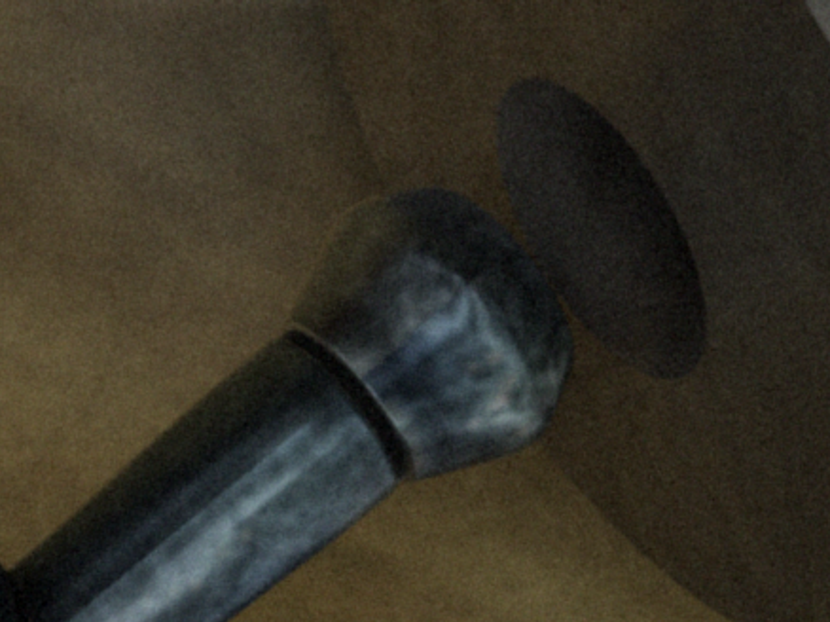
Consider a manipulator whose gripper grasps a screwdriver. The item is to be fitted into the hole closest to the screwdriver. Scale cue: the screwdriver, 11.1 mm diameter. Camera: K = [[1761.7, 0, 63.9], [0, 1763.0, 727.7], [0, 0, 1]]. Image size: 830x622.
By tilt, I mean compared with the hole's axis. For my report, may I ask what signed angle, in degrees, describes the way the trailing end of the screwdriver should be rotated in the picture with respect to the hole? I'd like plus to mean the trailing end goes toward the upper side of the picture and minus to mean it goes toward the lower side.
+7°
